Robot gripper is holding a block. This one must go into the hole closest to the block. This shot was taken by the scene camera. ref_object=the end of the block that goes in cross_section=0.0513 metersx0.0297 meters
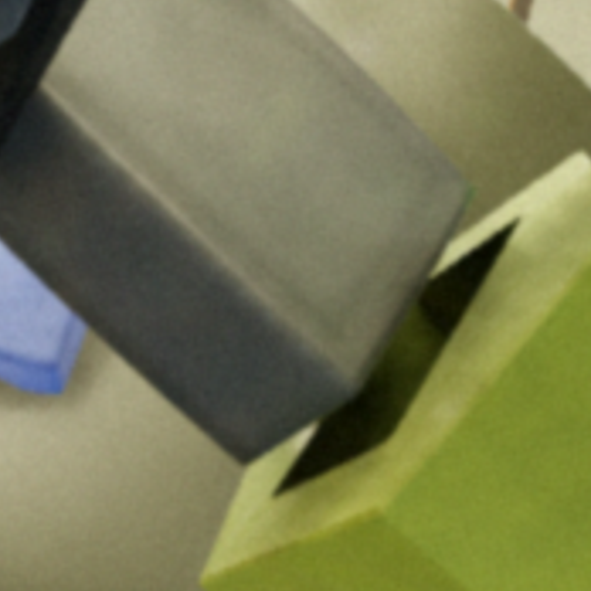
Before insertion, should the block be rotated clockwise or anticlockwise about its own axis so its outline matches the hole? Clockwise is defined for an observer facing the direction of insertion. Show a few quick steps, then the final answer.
Across its leading end, its midline runs from (317, 364) to (433, 280)
Matched to the hole, that would run from (319, 361) to (431, 283)
So it's rolled about 3° anticlockwise
Answer: Clockwise

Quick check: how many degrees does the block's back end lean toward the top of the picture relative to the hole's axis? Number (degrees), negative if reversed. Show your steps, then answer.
Leading end at (371, 325)
50 mm back along its center line: (128, 90)
If it were straight, that would be at (132, 87)
The difference has a component of 4.9 px toward the bottom of the picture
At about 6.92 px/mm, that's 4.9 / 6.92 = 0.7 mm
Its back end leans asin(0.7 / 50) = 1° that way, so its leading end points toward the top of the picture
Answer: -1

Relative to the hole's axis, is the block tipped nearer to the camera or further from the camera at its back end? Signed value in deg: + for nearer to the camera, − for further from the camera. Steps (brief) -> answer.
If it were straight, the block would be seen about 80° from end-on
It's seen about 79° from end-on
Its back end leans 80 - 79 = 1° nearer to the camera, so its leading end points further from the camera
Answer: 1

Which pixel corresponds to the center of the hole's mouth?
(401, 351)

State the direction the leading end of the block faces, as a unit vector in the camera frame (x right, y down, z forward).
[0.69, 0.68, 0.25]

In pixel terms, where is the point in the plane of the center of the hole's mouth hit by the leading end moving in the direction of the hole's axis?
(402, 356)
